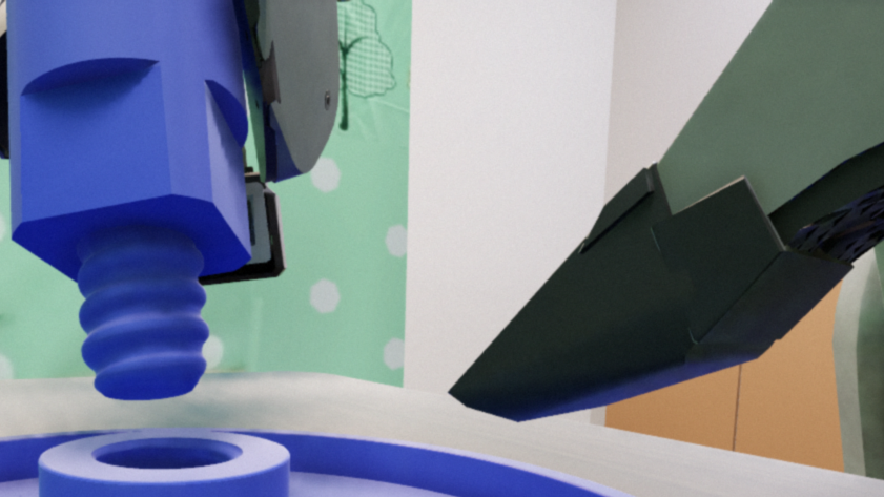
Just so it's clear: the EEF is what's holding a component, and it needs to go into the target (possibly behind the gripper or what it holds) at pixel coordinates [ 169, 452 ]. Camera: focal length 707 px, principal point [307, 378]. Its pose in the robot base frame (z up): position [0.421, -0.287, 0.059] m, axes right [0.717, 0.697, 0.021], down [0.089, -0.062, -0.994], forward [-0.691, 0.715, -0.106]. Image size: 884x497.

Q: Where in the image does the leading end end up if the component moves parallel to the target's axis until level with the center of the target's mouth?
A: [148, 456]
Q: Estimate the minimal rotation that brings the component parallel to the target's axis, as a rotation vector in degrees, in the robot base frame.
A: [8, 18, 0]
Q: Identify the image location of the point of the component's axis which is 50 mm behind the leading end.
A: [132, 129]
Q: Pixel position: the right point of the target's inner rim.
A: [241, 450]
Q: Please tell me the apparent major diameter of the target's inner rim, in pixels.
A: 147 px
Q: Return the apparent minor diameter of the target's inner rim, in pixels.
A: 31 px
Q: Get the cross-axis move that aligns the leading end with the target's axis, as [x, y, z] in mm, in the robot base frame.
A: [-0.4, 4.5, 0.0]
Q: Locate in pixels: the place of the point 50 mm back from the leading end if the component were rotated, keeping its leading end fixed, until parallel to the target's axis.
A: [147, 88]
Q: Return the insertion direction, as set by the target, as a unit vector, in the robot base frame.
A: [0.00, 0.00, -1.00]
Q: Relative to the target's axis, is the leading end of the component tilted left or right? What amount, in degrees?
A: Right, 3 degrees
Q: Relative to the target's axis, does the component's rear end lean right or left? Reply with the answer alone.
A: Left
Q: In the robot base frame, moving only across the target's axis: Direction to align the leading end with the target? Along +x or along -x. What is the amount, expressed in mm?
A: -x, 0.4 mm
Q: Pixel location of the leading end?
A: [148, 390]
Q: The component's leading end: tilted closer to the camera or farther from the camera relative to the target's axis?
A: Closer
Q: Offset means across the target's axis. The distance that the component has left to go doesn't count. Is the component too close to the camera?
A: Yes.
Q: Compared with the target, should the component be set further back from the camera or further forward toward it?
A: Further back
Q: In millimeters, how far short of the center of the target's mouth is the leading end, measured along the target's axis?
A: 11.4 mm
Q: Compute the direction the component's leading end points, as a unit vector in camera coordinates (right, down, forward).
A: [0.11, 0.97, -0.21]
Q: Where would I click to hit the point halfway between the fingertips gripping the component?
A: [124, 116]
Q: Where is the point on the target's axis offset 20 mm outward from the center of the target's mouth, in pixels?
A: [169, 340]
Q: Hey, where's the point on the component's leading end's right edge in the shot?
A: [200, 387]
